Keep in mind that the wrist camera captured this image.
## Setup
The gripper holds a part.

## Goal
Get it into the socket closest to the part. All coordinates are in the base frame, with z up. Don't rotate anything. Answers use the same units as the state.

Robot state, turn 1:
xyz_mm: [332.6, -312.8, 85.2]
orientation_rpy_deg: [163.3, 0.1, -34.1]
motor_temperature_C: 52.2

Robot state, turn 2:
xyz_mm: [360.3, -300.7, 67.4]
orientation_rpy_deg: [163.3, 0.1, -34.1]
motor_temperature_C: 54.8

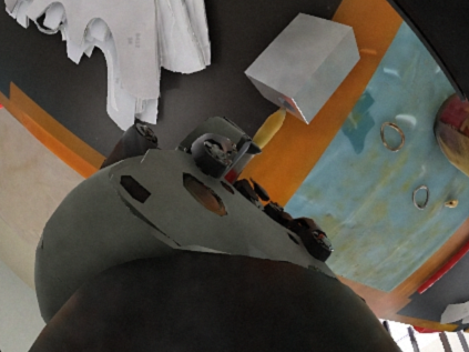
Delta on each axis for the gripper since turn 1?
[27.7, 12.1, -17.8]
